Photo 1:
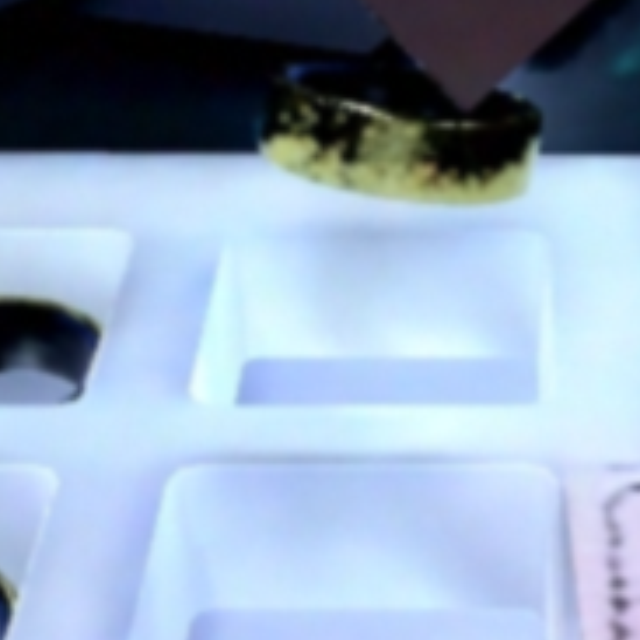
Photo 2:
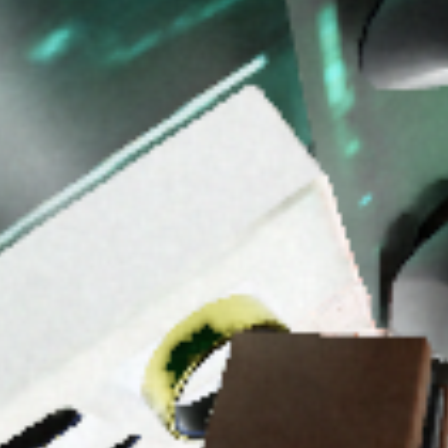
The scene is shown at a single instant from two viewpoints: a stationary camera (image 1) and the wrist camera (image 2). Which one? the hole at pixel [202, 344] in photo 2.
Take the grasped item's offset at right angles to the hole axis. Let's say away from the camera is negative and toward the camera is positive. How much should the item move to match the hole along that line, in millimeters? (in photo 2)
-13.6 mm

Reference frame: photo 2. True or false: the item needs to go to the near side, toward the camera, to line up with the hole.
False

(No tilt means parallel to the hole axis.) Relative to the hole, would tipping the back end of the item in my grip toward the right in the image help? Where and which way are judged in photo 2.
No

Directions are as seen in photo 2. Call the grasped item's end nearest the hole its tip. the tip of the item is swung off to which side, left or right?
left

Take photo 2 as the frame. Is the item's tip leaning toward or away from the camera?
It's leaning away from the camera.

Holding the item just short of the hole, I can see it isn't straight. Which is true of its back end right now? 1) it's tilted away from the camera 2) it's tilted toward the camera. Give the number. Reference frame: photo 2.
2
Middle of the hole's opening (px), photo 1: (380,312)
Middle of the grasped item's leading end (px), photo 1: (395,171)
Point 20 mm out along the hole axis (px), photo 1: (374,86)
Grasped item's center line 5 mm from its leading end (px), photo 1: (403,114)
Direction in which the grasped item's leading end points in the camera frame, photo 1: [-0.16, 0.97, 0.20]
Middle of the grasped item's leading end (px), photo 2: (205,354)
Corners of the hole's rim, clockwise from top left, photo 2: (107,375), (255,274), (284,316), (157,402)
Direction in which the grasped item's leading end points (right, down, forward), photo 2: [-0.63, -0.48, 0.62]
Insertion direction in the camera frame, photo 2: [-0.56, -0.70, 0.44]
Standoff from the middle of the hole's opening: 5.9 mm
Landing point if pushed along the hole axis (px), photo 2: (185,323)
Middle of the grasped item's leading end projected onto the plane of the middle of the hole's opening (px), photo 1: (396,232)

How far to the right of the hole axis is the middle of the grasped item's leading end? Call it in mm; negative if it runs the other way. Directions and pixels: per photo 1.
1.5

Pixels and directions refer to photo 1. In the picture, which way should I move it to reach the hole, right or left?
left
